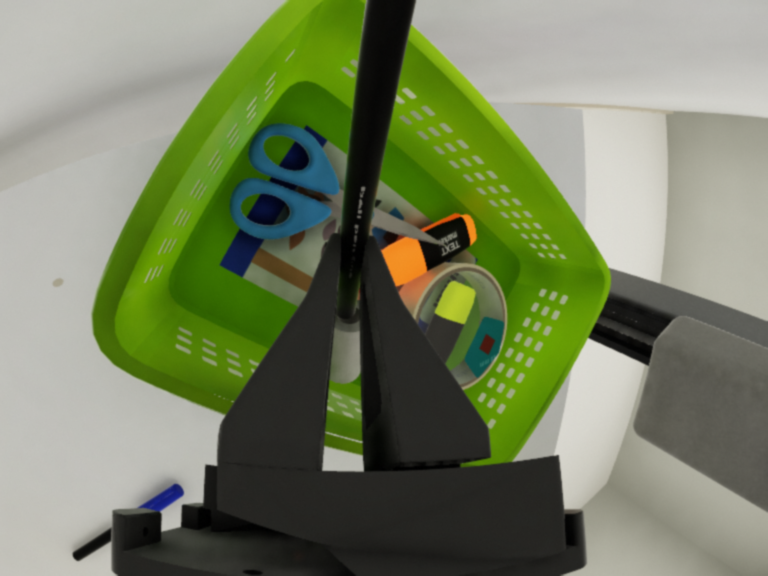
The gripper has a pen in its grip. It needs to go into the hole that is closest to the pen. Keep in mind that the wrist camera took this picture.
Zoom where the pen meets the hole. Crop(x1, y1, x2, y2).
crop(290, 240, 390, 340)
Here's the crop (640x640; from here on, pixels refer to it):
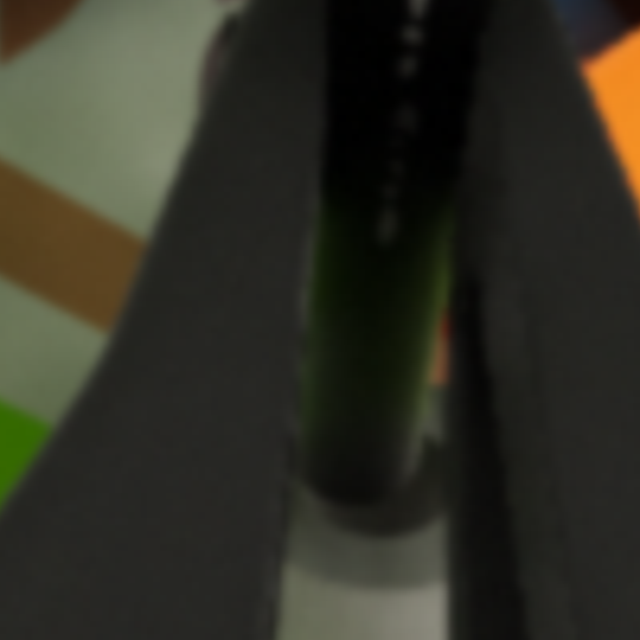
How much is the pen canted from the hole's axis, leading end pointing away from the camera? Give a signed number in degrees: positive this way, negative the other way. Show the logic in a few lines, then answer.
Leading end at [351, 450]
30 mm back along its center line: [379, 219]
If it were straight, that would be at [394, 123]
The difference has a component of 84.2 px closer to the camera
At about 11.09 px/mm, that's 84.2 / 11.09 = 7.6 mm
Its tail end leans asin(7.6 / 30) = 15° that way, so its leading end points farther from the camera
Answer: 15
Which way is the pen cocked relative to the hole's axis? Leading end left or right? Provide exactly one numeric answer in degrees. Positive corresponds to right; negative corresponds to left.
0
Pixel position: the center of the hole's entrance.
[376, 475]
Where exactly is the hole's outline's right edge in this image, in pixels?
[456, 486]
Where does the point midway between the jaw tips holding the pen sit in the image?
[396, 27]
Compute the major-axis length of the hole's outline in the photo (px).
160 px
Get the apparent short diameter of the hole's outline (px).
120 px
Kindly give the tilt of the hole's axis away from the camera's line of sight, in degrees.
41°
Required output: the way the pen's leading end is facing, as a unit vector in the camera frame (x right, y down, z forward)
[-0.15, 0.51, 0.85]
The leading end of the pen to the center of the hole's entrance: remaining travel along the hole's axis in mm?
1.3 mm
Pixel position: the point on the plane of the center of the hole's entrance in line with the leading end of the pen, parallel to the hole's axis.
[349, 463]
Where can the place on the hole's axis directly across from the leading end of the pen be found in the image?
[378, 463]
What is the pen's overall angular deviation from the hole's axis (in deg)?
15°
